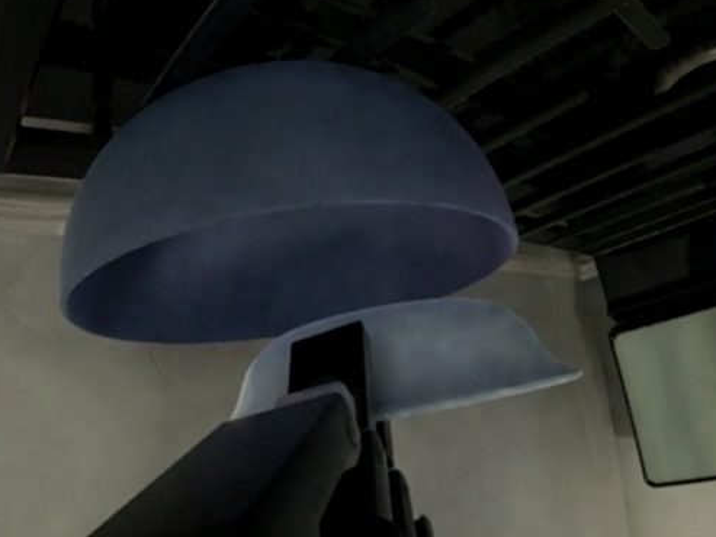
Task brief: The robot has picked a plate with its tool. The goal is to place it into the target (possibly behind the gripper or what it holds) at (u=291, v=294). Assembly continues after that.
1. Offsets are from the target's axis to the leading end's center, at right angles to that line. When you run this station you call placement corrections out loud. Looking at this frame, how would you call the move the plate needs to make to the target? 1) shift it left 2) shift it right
1
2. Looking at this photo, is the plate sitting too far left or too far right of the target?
It's sitting too far right.
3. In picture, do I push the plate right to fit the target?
No
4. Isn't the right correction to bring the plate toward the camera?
Yes
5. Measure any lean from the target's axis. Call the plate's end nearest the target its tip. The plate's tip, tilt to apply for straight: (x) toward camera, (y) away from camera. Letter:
y
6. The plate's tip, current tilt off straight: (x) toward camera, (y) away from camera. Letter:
x
